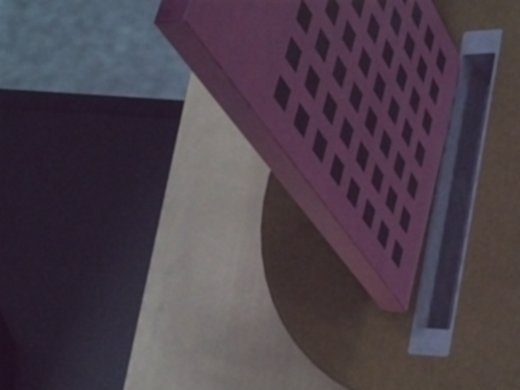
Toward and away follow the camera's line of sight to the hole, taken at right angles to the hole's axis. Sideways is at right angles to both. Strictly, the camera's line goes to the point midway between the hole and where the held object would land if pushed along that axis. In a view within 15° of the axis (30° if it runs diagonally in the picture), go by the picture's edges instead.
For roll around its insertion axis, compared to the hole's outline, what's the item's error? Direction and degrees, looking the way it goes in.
Counterclockwise 2°

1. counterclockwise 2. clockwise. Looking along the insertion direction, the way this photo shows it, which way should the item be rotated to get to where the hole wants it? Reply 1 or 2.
2

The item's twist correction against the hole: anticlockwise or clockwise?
The twist correction is clockwise.

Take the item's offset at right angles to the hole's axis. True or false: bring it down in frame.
False

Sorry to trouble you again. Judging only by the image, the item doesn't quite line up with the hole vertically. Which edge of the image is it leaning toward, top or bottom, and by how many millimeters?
Bottom, 3.8 mm

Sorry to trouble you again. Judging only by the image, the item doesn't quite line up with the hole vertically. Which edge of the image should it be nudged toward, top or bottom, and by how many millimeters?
Top, 3.8 mm

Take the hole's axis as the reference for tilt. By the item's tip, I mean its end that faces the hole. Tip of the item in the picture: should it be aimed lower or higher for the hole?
higher

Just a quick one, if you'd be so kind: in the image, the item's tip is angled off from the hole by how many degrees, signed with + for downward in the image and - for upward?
+9°

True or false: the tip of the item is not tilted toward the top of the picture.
True
